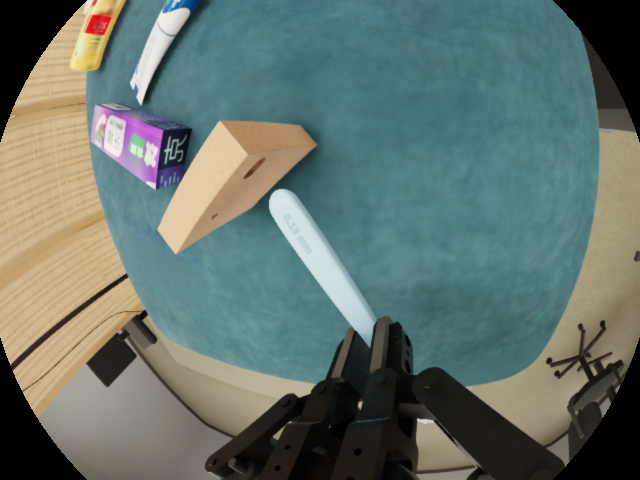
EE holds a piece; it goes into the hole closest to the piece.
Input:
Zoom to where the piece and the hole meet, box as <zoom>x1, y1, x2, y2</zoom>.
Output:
<zoom>200, 120, 380, 300</zoom>
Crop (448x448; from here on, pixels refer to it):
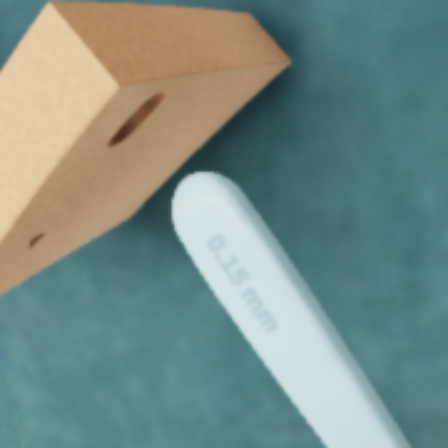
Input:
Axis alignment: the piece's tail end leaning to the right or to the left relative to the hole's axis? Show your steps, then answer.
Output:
Leading end at (186, 177)
50 mm back along its center line: (332, 400)
If it were straight, that would be at (358, 381)
The difference has a component of 31.6 px to the left
At about 5.22 px/mm, that's 31.6 / 5.22 = 6.1 mm
Its tail end leans asin(6.1 / 50) = 7° that way, so its leading end points to the right
Answer: left
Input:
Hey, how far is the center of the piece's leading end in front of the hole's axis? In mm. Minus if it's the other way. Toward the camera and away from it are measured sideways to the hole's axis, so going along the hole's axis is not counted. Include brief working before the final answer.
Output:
Leading end at (186, 177), hole at (136, 119)
Gap along the axis ≈ 16.4 mm
Pushed straight in, it lands at (131, 111)
Its miss has a component of 9.8 px toward the viewer
Scale that way ≈ 1.38 px/mm
Offset = 9.8 / 1.38 = 7.1 mm
Answer: 7.1
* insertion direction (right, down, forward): [-0.63, -0.76, -0.16]
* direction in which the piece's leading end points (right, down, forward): [-0.54, -0.83, -0.15]
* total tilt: 7°
